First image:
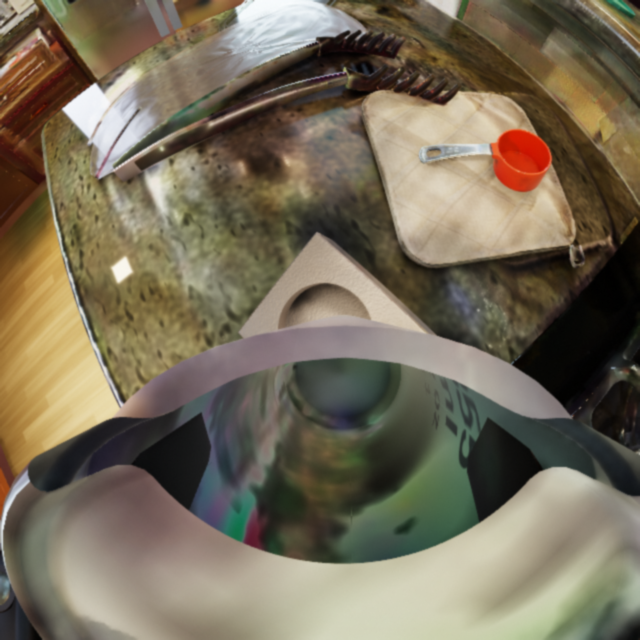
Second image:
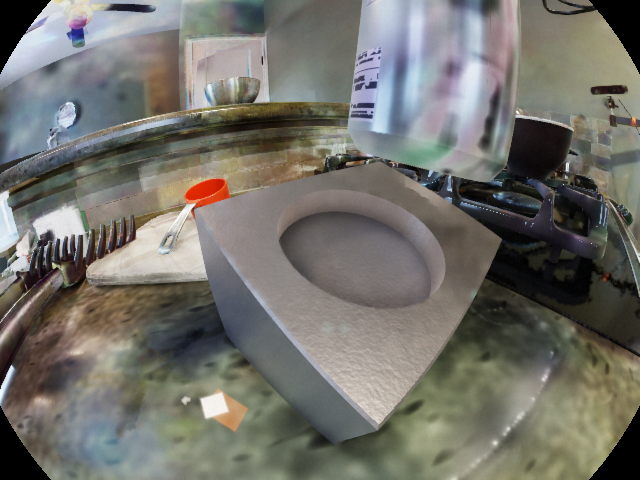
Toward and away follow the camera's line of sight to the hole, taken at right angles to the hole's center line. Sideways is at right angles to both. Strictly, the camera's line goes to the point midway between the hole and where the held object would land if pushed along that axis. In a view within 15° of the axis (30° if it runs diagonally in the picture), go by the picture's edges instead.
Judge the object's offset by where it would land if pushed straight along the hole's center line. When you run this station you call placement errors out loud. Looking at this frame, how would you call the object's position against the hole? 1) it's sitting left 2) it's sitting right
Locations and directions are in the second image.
2

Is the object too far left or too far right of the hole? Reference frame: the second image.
right

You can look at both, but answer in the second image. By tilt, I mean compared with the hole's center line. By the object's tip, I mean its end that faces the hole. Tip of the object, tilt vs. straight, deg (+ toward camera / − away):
11.4°

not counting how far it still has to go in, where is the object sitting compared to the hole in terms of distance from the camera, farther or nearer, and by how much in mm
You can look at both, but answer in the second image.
farther, 21 mm

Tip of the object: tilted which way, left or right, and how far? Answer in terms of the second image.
8.7° to the right
